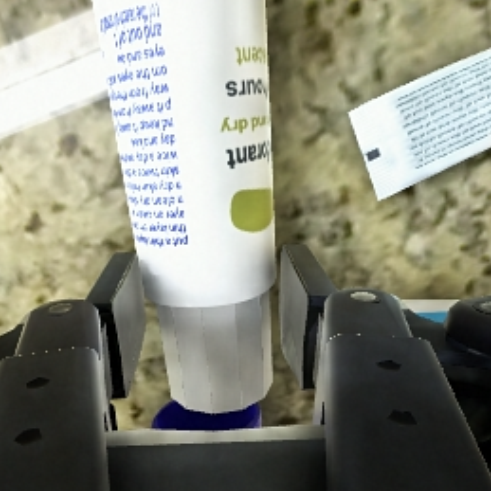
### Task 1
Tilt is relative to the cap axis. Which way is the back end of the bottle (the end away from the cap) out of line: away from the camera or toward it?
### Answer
Toward it

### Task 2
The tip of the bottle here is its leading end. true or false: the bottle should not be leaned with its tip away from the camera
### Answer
true

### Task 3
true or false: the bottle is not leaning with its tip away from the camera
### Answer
false

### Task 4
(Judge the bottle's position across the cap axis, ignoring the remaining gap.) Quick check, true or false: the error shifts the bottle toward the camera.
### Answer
True

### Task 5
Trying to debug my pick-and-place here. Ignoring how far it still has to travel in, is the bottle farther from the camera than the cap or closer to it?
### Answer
Closer

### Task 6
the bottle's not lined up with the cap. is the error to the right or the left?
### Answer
to the right
